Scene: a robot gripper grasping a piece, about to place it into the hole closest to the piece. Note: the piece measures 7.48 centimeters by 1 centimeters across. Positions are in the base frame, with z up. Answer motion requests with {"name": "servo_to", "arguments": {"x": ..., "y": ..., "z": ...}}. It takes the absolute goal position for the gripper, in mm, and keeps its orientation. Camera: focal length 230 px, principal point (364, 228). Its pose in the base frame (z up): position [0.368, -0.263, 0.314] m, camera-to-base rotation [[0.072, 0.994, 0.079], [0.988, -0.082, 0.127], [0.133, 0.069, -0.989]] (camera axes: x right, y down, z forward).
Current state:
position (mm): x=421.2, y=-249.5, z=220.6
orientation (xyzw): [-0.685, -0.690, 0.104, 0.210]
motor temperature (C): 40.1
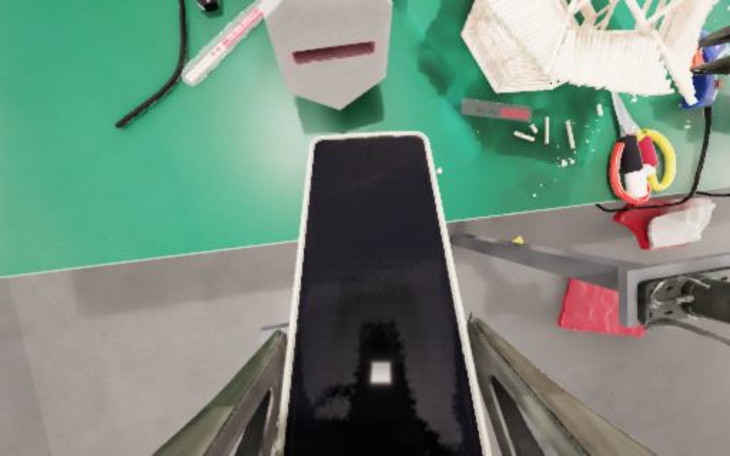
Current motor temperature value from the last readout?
40.1 C
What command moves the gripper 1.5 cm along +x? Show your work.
Now at x=421.2, y=-249.5, z=220.6
Move by x=15.0, y=0.0, z=0.0
x: 421.2 + 15.0 = 436.2
y: -249.5 + 0.0 = -249.5
z: 220.6 + 0.0 = 220.6
Final answer: {"name": "servo_to", "arguments": {"x": 436.2, "y": -249.5, "z": 220.6}}
